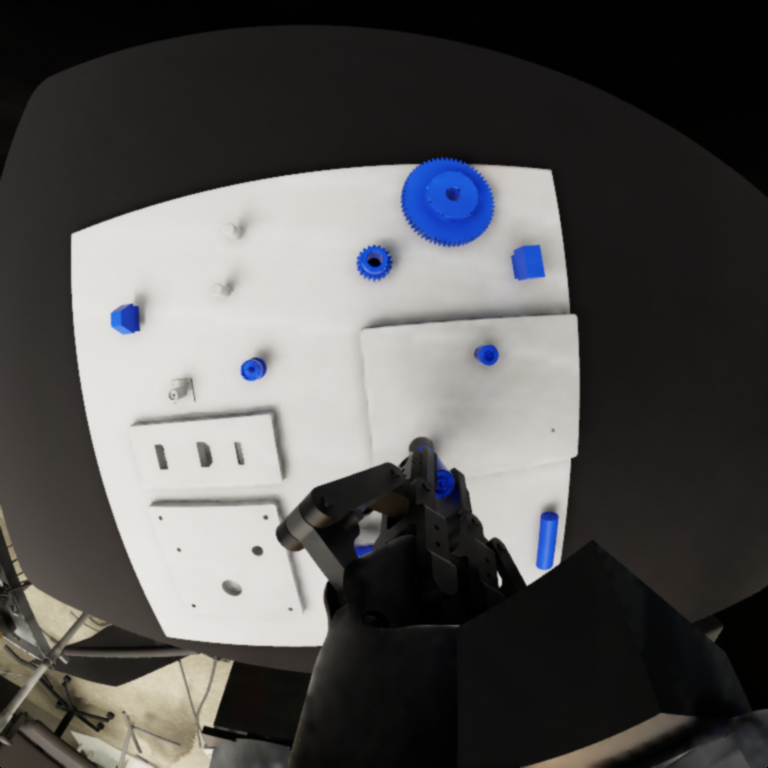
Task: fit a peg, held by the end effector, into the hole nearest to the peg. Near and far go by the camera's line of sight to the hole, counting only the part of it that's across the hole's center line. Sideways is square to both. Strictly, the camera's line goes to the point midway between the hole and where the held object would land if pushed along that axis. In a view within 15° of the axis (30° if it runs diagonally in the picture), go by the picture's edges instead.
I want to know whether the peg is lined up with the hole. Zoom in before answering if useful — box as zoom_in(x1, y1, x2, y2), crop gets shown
zoom_in(400, 420, 500, 520)
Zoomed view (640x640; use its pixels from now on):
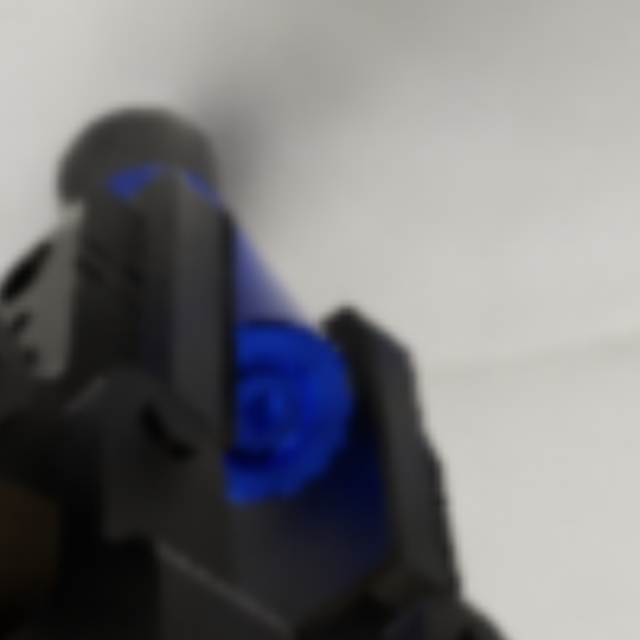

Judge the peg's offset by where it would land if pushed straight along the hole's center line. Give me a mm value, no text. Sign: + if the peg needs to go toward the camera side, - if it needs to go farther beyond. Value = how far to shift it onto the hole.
5

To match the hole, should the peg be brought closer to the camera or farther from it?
Closer

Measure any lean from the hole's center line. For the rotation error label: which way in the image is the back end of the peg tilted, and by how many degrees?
Right, 2.6°

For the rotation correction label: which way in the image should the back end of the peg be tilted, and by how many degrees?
Left, 2.6°

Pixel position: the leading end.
(148, 240)

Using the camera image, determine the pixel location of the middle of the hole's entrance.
(138, 186)

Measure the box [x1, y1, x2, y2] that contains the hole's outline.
[56, 107, 219, 263]

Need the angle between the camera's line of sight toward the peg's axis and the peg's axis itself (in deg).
20.8°

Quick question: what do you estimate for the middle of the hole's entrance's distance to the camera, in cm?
24.5 cm

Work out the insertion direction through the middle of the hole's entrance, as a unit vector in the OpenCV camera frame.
[-0.06, -0.15, 0.99]

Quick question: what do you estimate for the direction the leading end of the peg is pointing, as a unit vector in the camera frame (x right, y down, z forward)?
[-0.09, -0.11, 0.99]

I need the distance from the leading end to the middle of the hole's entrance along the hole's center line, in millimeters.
2 mm

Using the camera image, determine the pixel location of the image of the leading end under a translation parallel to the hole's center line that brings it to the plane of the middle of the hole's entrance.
(145, 233)

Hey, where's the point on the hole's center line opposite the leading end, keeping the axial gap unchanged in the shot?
(141, 192)
